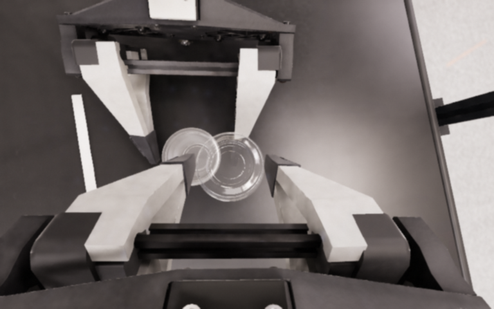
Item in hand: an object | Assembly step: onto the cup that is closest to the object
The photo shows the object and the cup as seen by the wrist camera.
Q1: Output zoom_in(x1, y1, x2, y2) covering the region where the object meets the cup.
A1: zoom_in(140, 60, 360, 280)
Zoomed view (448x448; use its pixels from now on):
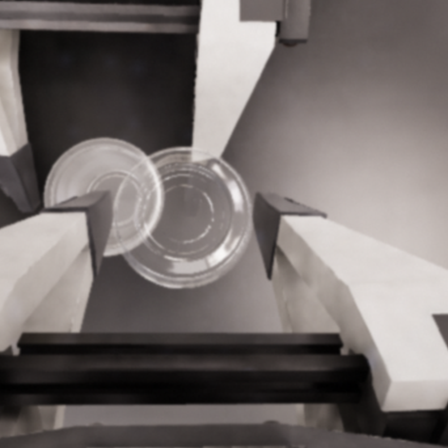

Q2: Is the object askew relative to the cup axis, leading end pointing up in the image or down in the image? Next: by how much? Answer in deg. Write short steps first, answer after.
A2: Leading end at (183, 215)
10 mm back along its center line: (183, 209)
If it were straight, that would be at (183, 215)
The difference has a component of 5.7 px up in the image
At about 3.16 px/mm, that's 5.7 / 3.16 = 1.8 mm
Its back end leans asin(1.8 / 10) = 10° that way, so its leading end points down in the image
Answer: Down, 10 degrees

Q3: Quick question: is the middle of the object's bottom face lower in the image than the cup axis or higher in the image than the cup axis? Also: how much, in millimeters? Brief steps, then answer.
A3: Leading end at (183, 215), cup at (104, 196)
Gap along the axis ≈ 18.9 mm
Pushed straight on, it lands at (183, 215)
Its miss has a component of 19.1 px down in the image
Scale that way ≈ 2.69 px/mm
Offset = 19.1 / 2.69 = 7.1 mm
Answer: Lower, 7.1 mm
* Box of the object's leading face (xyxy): [112, 147, 252, 288]
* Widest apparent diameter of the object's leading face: 142 px
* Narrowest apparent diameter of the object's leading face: 140 px
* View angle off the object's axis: 11 degrees
